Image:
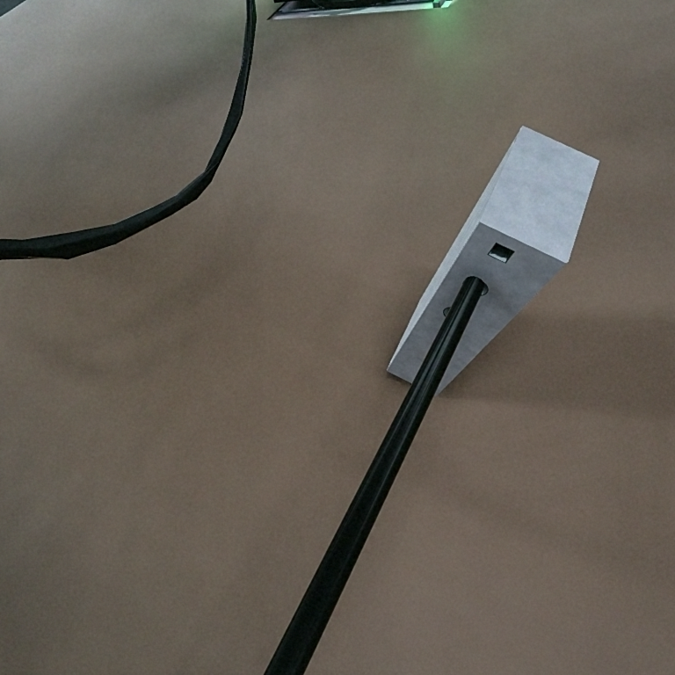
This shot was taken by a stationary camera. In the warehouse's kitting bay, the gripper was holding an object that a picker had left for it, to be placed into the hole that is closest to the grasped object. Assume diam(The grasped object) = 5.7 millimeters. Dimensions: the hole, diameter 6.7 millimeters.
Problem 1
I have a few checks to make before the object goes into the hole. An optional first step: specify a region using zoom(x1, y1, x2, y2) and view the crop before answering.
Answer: zoom(380, 240, 530, 390)
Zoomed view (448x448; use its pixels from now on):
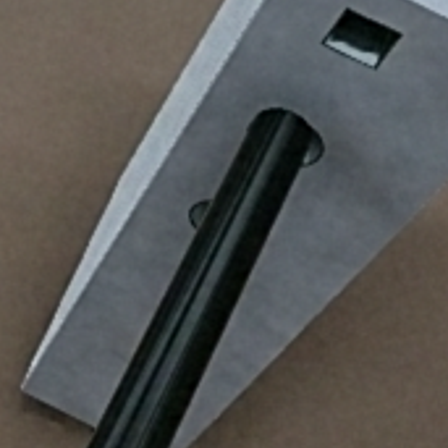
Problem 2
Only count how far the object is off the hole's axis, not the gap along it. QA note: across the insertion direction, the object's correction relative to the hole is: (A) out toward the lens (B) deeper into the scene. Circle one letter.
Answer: B
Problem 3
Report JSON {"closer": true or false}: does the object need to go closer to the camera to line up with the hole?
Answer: {"closer": false}
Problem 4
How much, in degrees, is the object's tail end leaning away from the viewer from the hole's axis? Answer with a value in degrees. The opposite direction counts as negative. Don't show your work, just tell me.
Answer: -8
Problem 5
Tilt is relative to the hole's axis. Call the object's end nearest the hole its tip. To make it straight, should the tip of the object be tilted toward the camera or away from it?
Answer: The tip should be tilted 8° toward the camera.
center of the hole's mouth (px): [285, 140]
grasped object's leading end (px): [281, 132]
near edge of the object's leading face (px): [291, 110]
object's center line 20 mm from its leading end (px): [210, 278]
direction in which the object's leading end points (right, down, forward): [0.46, -0.68, 0.57]
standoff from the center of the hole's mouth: 2 mm
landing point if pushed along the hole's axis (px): [288, 116]
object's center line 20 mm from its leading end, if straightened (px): [211, 300]
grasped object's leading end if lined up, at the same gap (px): [278, 156]
